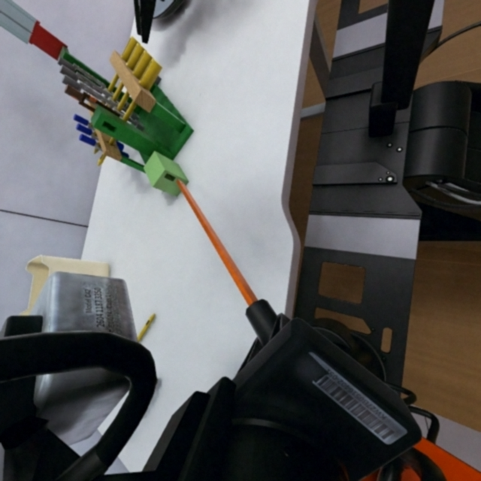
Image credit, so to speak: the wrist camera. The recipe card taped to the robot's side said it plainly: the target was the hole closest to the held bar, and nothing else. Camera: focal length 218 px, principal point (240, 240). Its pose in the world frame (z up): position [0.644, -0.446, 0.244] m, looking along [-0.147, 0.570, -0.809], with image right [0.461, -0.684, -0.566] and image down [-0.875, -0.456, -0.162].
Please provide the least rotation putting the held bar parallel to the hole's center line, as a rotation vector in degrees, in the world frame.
[11, -4, -7]
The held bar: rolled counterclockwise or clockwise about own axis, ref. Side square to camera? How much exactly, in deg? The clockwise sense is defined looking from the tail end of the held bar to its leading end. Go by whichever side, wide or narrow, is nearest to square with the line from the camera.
Unclear from this view: somewhere between 6 degrees counterclockwise and 39 degrees counterclockwise. A closer look or another angle would help.
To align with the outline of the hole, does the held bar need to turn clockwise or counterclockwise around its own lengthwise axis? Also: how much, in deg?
Hard to tell from this view: somewhere between 13 degrees clockwise and 21 degrees counterclockwise. I'd look again from closer, or from another side.
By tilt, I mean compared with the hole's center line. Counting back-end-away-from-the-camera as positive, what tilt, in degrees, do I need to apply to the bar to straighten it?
14 degrees
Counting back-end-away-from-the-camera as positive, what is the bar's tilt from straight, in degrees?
-14 degrees
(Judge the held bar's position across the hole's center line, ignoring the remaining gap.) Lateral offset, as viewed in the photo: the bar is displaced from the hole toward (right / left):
Right
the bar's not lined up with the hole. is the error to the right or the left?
to the right
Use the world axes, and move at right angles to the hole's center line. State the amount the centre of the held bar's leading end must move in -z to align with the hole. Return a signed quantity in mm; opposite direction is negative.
-5
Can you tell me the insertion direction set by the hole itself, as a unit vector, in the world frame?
[0.35, 0.94, 0.00]
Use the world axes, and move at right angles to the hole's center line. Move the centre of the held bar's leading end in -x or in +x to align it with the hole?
-x
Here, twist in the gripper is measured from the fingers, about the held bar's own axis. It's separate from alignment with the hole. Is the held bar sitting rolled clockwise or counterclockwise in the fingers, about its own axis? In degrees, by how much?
Can't tell exactly from this view: probably between 31 degrees clockwise and 2 degrees counterclockwise. I'd look again from closer, or from another side.
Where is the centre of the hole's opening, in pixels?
(169, 177)
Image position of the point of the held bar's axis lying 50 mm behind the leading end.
(186, 193)
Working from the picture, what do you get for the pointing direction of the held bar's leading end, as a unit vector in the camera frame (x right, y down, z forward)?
[-0.44, -0.60, 0.67]
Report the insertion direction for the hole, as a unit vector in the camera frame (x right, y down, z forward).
[-0.48, -0.73, 0.48]
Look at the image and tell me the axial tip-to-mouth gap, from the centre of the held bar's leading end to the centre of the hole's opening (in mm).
15 mm
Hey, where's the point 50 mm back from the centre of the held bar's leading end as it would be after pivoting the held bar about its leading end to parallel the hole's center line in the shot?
(189, 199)
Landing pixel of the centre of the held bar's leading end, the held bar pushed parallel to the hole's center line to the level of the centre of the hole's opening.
(175, 174)
